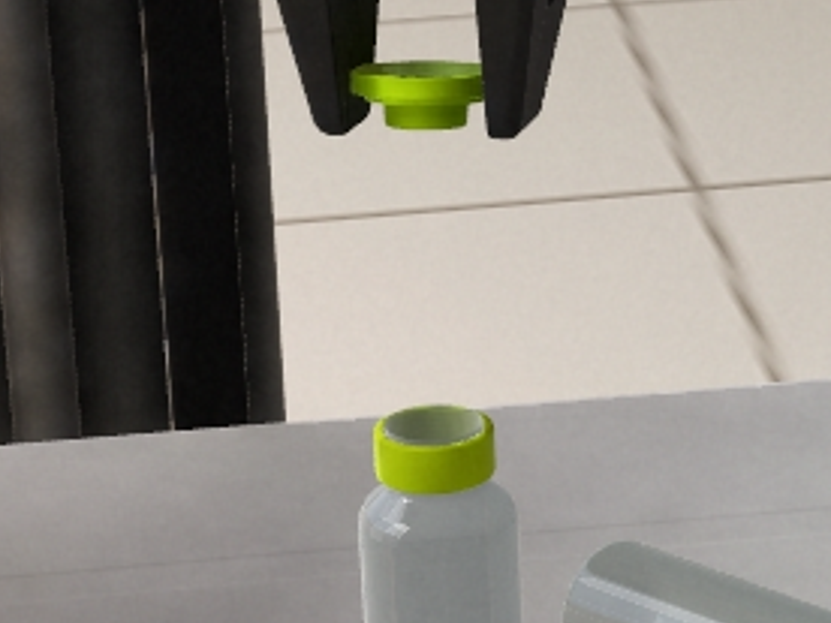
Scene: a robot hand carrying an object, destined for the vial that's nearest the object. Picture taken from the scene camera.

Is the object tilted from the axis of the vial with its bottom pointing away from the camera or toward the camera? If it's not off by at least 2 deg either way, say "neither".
toward
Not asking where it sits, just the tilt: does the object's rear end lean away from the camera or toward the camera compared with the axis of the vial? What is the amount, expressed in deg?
11 deg away
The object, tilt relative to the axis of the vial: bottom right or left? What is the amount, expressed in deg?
2 deg left
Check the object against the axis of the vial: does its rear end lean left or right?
right
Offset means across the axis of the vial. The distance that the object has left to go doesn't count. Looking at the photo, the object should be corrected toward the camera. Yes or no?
Yes
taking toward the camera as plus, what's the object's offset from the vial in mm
-2.7 mm
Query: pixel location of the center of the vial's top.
[433, 425]
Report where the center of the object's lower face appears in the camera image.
[426, 125]
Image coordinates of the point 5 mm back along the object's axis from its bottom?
[425, 82]
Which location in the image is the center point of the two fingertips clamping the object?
[428, 130]
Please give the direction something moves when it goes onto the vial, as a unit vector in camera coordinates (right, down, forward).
[0.04, 0.92, 0.39]
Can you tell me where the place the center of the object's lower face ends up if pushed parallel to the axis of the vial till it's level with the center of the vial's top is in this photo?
[438, 417]
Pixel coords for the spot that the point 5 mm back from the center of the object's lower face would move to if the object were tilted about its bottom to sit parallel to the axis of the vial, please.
[424, 83]
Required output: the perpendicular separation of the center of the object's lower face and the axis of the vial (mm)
2.8
